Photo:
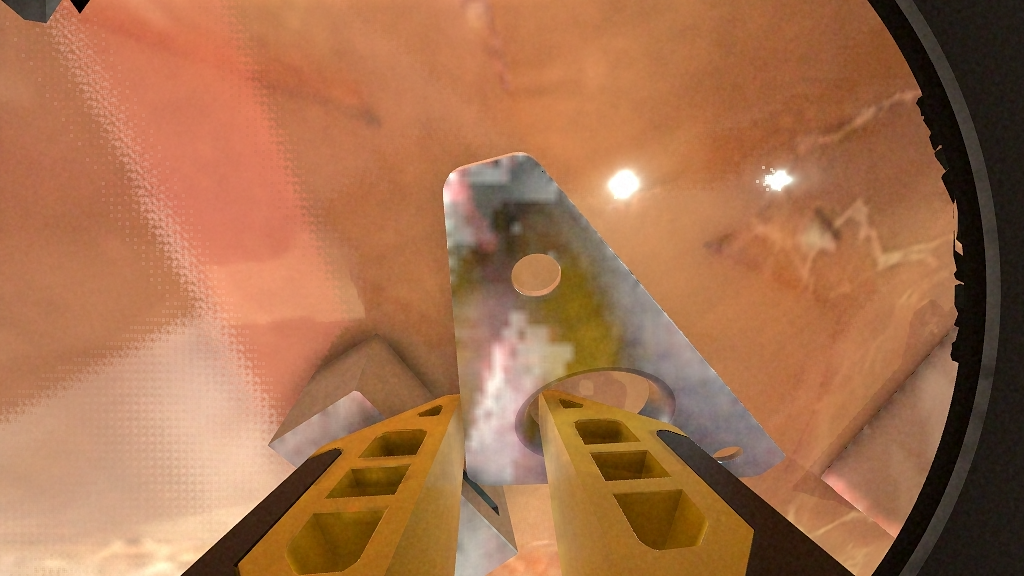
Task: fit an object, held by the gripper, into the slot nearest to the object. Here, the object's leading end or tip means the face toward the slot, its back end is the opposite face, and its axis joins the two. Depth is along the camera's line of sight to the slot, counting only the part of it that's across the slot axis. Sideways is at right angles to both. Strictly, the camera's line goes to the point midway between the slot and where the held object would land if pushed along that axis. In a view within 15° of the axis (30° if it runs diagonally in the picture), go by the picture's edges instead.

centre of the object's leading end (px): [475, 480]
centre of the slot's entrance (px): [473, 484]
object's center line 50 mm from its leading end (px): [601, 415]
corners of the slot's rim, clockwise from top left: [443, 448], [497, 505], [499, 517], [444, 459]
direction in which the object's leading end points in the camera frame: [-0.73, 0.58, 0.36]
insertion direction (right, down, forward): [-0.85, 0.53, -0.04]
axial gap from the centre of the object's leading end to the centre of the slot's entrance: 3.3 mm
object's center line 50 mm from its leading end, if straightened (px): [601, 398]
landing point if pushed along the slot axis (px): [467, 485]
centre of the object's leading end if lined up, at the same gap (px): [481, 478]
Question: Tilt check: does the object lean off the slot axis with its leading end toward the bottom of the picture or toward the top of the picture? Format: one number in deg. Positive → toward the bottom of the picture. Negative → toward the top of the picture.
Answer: -4.2
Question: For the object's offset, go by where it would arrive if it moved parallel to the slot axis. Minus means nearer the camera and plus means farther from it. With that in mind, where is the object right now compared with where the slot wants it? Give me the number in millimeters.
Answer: -5.3 mm
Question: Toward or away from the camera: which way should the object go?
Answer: Away from the camera
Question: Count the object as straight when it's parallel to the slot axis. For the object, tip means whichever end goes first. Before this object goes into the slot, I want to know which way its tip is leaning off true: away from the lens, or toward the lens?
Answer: Away from the lens
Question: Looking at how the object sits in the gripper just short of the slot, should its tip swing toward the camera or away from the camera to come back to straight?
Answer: Its tip should swing 23.6° toward the camera.
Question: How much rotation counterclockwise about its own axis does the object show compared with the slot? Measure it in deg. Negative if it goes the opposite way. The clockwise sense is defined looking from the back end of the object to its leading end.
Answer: 7.5
